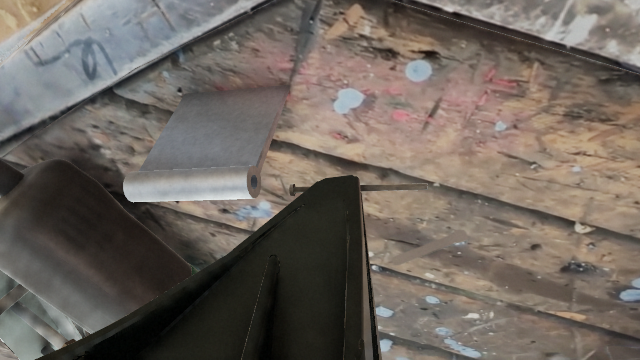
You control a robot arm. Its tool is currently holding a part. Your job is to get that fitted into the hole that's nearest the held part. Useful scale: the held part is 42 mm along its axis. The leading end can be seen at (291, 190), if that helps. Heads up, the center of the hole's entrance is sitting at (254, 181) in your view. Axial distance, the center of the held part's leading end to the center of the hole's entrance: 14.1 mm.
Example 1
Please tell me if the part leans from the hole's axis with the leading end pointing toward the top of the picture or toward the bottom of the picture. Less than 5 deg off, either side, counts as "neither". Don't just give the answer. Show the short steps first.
Leading end at (291, 190)
30 mm back along its center line: (387, 187)
If it were straight, that would be at (386, 186)
The difference has a component of 0.9 px toward the bottom of the picture
At about 3.39 px/mm, that's 0.9 / 3.39 = 0.3 mm
Its tail end leans asin(0.3 / 30) = 1° that way, so its leading end points toward the top of the picture
Answer: neither
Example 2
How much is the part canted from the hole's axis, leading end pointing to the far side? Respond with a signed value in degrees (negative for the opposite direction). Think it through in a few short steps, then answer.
If it were straight, the part would be seen about 67° from end-on
It's seen about 74° from end-on
Its tail end leans 74 - 67 = 7° to the far side, so its leading end points to the near side
Answer: -7
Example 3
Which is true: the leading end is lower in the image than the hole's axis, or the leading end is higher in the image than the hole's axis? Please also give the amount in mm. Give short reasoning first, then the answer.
Leading end at (291, 190), hole at (254, 181)
Gap along the axis ≈ 14.1 mm
Pushed straight in, it lands at (250, 191)
Its miss has a component of 9.4 px toward the bottom of the picture
Scale that way ≈ 3.1 px/mm
Offset = 9.4 / 3.1 = 3.0 mm
Answer: 3.0 mm lower
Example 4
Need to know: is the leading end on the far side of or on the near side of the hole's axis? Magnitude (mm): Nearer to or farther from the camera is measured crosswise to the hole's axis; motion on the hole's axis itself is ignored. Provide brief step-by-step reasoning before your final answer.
Leading end at (291, 190), hole at (254, 181)
Gap along the axis ≈ 14.1 mm
Pushed straight in, it lands at (250, 191)
Its miss has a component of 4.2 px to the near side
Scale that way ≈ 1.41 px/mm
Offset = 4.2 / 1.41 = 3.0 mm
Answer: 3.0 mm to the near side
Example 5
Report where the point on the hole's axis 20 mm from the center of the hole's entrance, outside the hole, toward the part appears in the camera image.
(311, 179)
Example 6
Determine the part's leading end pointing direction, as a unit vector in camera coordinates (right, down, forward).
[-0.97, 0.03, 0.23]
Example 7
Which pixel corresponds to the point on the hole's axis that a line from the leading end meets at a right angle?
(294, 180)
